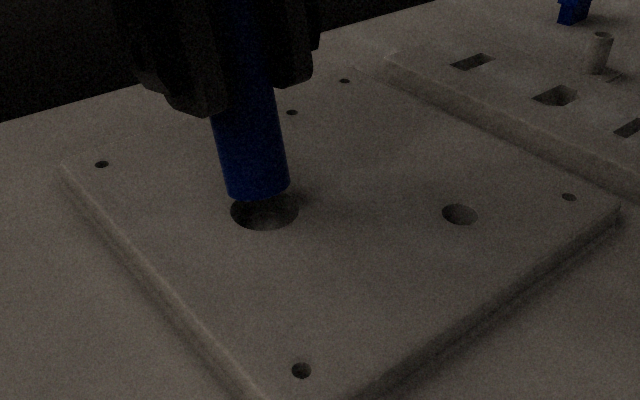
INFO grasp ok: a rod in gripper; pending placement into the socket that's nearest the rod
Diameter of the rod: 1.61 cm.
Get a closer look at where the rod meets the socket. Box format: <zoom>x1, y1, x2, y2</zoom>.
<zoom>140, 0, 450, 310</zoom>
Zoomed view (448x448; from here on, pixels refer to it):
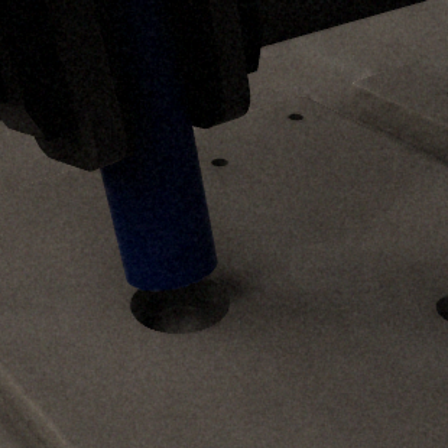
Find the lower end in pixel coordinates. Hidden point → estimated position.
(172, 271)
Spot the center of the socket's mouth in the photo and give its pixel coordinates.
(180, 302)
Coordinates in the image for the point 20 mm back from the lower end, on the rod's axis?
(149, 161)
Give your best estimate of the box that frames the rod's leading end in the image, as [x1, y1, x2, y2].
[126, 252, 218, 292]
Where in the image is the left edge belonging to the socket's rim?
(130, 304)
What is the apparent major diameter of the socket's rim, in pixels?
98
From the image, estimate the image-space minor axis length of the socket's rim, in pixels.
58
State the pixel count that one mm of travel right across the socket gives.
5.7
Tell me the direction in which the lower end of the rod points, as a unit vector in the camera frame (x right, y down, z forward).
[0.15, 0.89, 0.43]
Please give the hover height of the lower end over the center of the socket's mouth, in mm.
6
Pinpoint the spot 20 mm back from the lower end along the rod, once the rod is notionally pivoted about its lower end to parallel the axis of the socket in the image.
(167, 168)
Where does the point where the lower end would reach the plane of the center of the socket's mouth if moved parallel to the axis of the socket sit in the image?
(173, 297)
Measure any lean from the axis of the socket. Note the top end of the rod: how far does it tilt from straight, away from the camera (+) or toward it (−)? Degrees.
11°
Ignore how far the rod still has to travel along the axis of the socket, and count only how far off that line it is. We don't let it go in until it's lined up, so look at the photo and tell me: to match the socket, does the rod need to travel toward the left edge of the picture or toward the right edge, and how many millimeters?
Toward the right edge, 1 mm
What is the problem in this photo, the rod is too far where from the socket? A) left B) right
A
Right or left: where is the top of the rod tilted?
left
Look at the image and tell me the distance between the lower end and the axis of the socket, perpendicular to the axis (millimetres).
2
